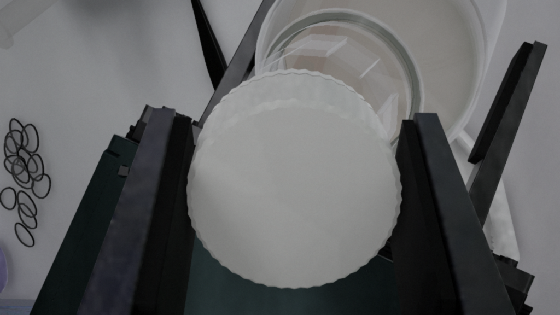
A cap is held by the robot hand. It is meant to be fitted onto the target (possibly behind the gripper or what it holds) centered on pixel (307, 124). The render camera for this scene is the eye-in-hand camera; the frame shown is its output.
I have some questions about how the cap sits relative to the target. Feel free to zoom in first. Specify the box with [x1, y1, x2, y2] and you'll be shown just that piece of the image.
[100, 15, 400, 315]
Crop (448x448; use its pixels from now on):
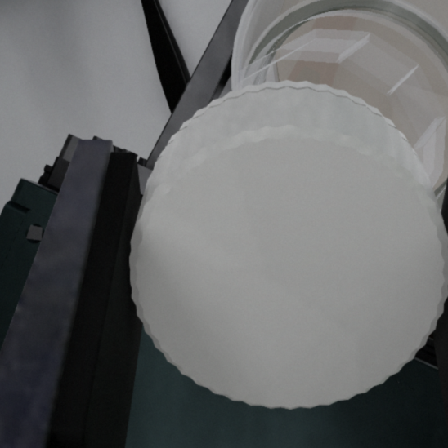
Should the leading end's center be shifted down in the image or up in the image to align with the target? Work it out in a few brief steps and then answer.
Leading end at (287, 215), target at (309, 164)
Gap along the axis ≈ 7.8 mm
Pushed straight on, it lands at (307, 195)
Its miss has a component of 31.8 px down in the image
Scale that way ≈ 6.56 px/mm
Offset = 31.8 / 6.56 = 4.8 mm
So: Up
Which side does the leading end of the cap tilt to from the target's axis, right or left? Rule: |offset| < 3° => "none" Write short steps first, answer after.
Leading end at (287, 215)
10 mm back along its center line: (288, 248)
If it were straight, that would be at (259, 244)
The difference has a component of 27.2 px right
At about 7.48 px/mm, that's 27.2 / 7.48 = 3.6 mm
Its rear end leans asin(3.6 / 10) = 21° that way, so its leading end points left
So: Left
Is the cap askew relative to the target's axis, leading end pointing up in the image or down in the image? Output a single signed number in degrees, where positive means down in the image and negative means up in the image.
-2
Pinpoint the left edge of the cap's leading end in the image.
(146, 216)
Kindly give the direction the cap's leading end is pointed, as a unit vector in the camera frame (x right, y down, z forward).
[0.01, -0.42, 0.91]
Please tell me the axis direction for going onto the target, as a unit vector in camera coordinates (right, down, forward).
[0.37, -0.36, 0.86]
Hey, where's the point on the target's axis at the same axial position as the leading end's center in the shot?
(290, 182)
